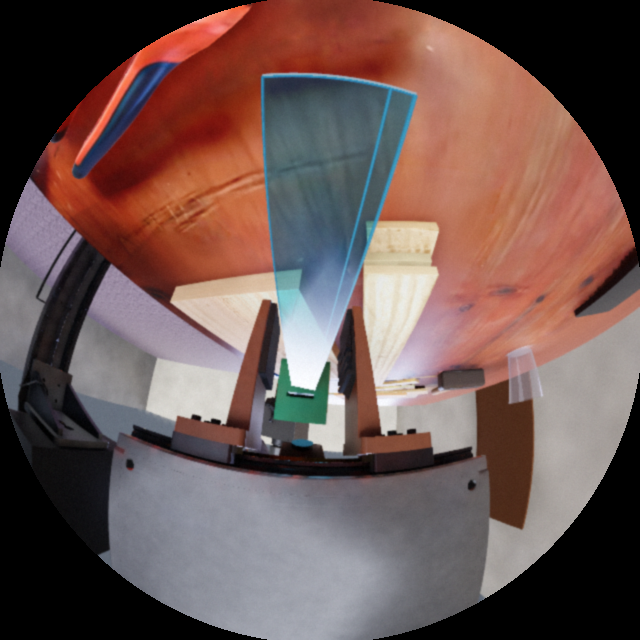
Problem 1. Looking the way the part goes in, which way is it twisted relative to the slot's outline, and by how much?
Clockwise, 5.9°
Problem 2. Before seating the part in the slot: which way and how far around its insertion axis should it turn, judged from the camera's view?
counterclockwise 5.9°
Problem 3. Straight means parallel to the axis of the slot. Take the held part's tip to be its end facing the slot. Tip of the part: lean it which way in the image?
Right
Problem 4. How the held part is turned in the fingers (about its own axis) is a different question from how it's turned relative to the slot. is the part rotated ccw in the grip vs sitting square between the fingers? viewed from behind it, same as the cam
no
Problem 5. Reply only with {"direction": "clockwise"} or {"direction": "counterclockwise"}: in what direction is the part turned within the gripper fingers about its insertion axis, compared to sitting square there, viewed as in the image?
{"direction": "clockwise"}
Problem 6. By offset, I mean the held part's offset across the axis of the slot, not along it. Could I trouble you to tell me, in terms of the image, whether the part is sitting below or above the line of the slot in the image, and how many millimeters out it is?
Above, 11 mm
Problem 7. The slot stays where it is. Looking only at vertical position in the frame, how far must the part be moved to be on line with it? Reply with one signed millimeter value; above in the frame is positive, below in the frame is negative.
-11 mm
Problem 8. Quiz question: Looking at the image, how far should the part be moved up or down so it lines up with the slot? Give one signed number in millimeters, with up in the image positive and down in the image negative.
-11 mm
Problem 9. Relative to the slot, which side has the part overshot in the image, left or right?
Right
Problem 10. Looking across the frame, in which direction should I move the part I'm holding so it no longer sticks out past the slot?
To the left.
